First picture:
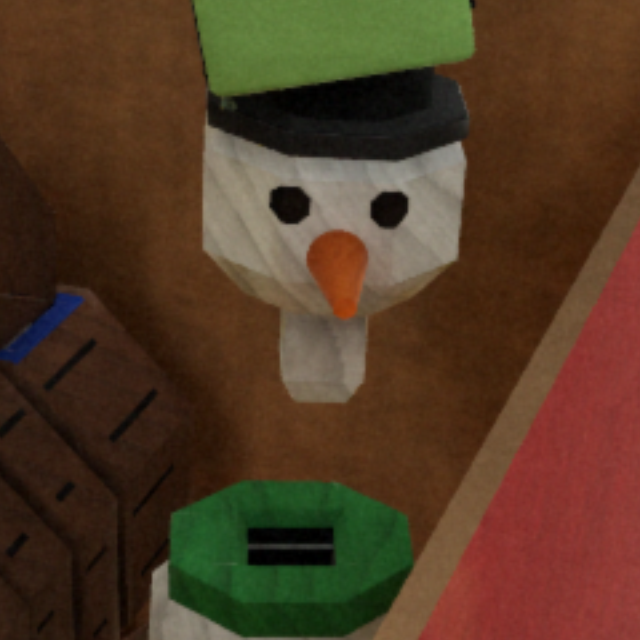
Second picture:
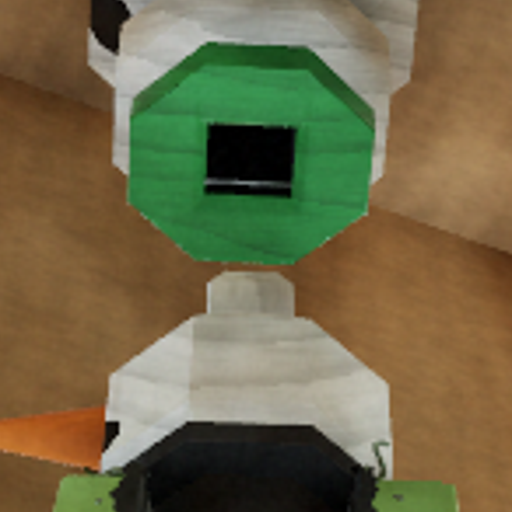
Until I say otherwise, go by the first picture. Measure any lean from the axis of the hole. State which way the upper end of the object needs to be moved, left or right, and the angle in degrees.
Left, 2 degrees
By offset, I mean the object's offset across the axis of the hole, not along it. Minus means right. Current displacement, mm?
-2.5 mm
